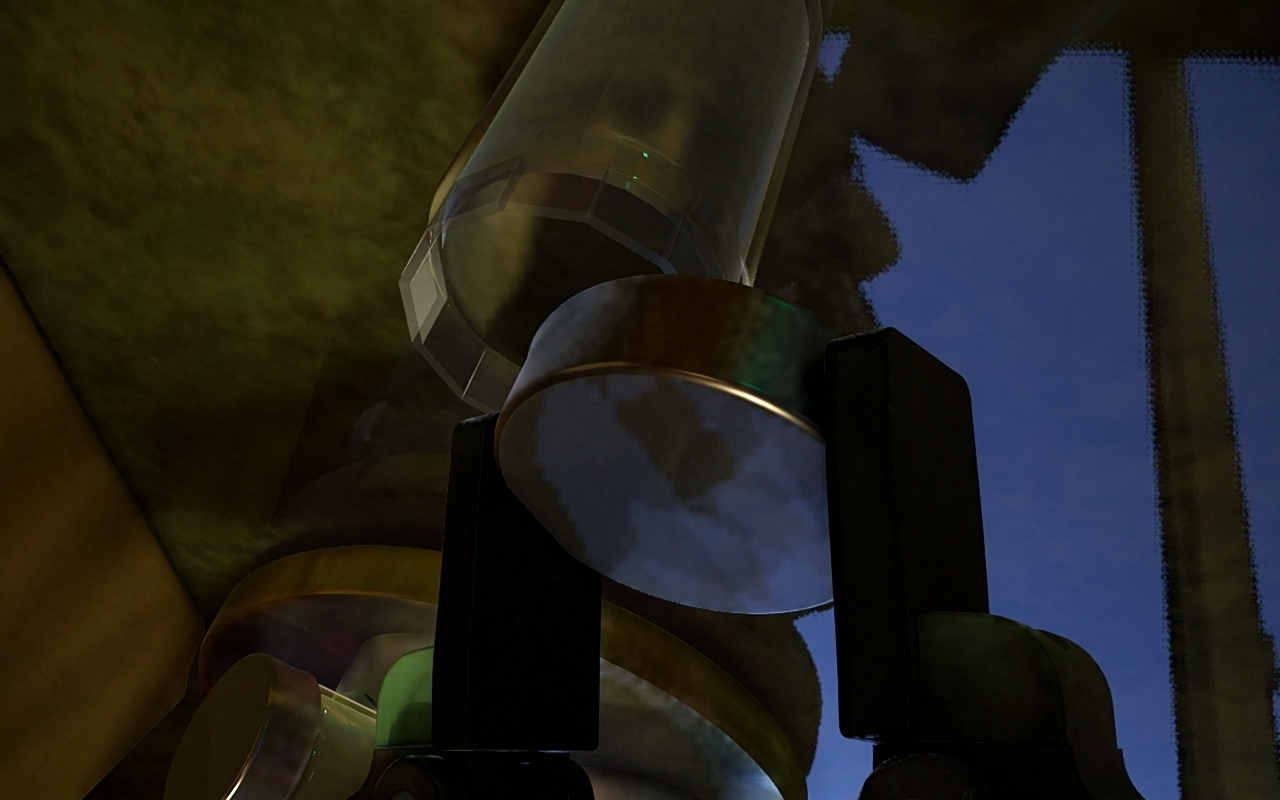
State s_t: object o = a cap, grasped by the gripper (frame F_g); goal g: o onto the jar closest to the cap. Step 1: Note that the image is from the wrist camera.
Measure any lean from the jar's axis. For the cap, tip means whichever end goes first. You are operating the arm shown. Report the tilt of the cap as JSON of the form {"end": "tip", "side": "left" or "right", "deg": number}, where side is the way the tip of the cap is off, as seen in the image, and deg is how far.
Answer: {"end": "tip", "side": "right", "deg": 2}

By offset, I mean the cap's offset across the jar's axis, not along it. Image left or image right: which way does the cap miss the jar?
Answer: Image right

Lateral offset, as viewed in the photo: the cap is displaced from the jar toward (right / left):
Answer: Right

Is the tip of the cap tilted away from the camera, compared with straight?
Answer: No
